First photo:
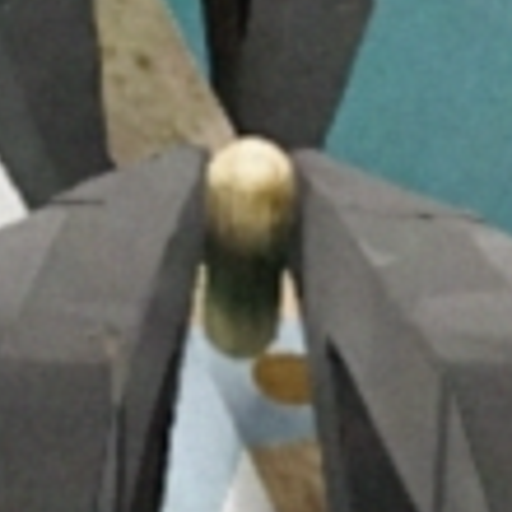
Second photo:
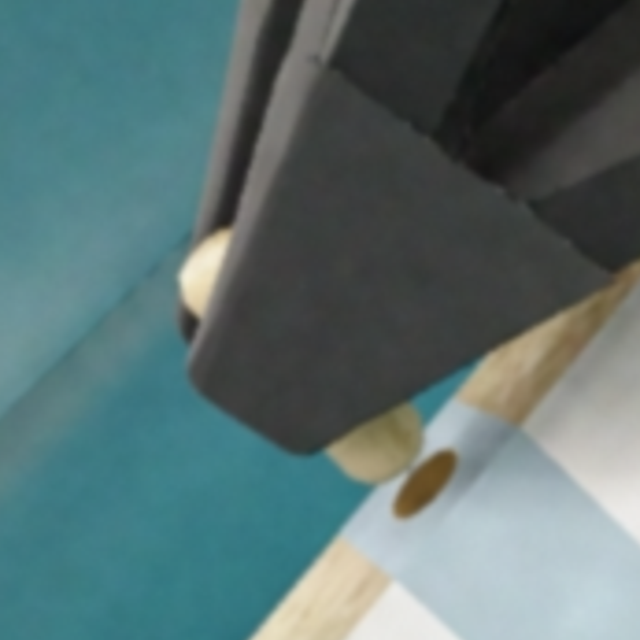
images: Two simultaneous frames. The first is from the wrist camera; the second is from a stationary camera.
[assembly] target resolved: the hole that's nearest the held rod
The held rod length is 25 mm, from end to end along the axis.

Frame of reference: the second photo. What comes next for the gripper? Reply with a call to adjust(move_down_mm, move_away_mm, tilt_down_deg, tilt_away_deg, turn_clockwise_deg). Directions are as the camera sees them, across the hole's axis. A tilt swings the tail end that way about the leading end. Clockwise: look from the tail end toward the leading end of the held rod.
adjust(0.1, 6.7, 5, 11, 0)

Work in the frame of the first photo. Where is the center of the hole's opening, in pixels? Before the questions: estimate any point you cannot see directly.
(288, 378)

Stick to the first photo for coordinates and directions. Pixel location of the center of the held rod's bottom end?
(240, 336)

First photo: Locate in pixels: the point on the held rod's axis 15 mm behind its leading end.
(247, 237)

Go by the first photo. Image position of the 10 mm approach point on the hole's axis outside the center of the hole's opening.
(309, 309)

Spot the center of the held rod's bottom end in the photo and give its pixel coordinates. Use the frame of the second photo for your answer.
(393, 454)

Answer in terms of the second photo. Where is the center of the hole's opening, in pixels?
(424, 484)

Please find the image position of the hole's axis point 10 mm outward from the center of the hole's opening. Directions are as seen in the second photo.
(345, 414)

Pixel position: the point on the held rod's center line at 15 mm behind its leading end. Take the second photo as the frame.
(286, 338)

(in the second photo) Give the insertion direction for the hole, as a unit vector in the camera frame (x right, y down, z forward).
[0.72, 0.64, 0.25]

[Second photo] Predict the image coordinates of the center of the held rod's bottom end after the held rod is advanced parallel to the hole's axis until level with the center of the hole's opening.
(449, 503)

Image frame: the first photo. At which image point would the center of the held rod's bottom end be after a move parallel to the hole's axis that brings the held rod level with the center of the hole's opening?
(227, 382)

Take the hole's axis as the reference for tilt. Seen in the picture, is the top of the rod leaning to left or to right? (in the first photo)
left

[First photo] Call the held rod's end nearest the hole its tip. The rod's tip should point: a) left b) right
a
